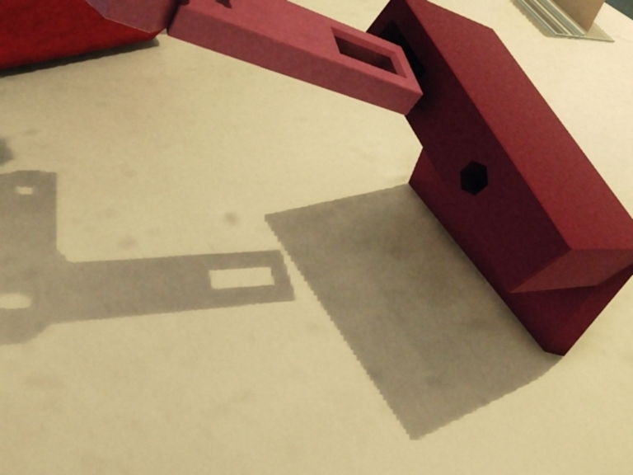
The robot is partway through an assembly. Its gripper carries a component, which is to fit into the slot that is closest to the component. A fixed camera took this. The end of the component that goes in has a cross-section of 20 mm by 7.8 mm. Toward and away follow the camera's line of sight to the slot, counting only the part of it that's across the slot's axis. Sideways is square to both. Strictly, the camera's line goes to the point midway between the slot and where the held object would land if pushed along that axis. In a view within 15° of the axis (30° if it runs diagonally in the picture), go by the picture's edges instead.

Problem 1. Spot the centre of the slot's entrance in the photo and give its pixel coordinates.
(398, 56)

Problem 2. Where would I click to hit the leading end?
(403, 80)

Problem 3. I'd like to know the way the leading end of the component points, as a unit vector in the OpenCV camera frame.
[0.85, 0.16, 0.51]

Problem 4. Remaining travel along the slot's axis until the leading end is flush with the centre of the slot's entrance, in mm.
3.7 mm

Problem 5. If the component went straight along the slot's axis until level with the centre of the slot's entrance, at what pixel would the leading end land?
(412, 83)

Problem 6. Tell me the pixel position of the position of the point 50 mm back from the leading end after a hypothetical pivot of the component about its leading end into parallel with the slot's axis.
(249, 37)

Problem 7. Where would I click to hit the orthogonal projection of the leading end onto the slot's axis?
(389, 53)

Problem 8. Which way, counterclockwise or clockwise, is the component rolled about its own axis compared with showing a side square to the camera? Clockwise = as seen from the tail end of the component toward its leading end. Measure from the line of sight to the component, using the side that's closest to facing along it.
clockwise

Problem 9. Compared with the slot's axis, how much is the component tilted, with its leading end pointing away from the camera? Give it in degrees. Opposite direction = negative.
-13

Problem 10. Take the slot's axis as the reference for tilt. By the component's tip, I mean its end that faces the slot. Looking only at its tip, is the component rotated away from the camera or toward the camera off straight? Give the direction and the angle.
Toward the camera, 13°

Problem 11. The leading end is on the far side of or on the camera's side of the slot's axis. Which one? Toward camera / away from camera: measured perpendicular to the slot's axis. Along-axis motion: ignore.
camera's side

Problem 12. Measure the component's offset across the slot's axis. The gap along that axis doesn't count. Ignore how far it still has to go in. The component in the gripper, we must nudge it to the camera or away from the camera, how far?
Away from the camera, 8.1 mm.

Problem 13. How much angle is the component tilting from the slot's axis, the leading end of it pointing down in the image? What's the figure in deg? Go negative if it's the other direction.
4

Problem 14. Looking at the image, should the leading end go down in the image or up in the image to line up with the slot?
up

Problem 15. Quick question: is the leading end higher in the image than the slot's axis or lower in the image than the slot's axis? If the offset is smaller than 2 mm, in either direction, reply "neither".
lower

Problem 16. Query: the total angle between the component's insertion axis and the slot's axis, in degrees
14 degrees
